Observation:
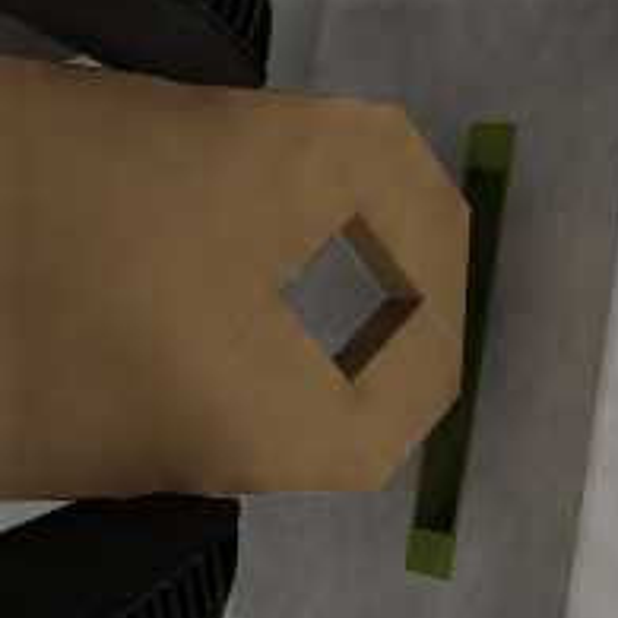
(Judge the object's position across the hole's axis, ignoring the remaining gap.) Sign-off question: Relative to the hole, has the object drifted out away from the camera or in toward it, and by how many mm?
In toward the camera, 5 mm

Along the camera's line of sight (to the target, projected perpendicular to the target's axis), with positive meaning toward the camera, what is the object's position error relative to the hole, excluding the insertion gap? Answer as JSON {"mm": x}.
{"mm": 5}

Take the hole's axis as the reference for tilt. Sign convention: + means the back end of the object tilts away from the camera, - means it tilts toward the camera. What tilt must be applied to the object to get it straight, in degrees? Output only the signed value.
+6

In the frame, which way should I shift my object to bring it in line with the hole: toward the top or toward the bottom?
bottom

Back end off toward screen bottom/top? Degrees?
Toward screen bottom, 4°

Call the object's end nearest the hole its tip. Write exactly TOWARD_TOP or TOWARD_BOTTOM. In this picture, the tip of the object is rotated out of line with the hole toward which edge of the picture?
TOWARD_TOP

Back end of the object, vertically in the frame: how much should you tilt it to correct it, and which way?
4°, up

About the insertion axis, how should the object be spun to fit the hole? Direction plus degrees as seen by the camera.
CW 3°

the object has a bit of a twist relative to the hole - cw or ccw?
ccw
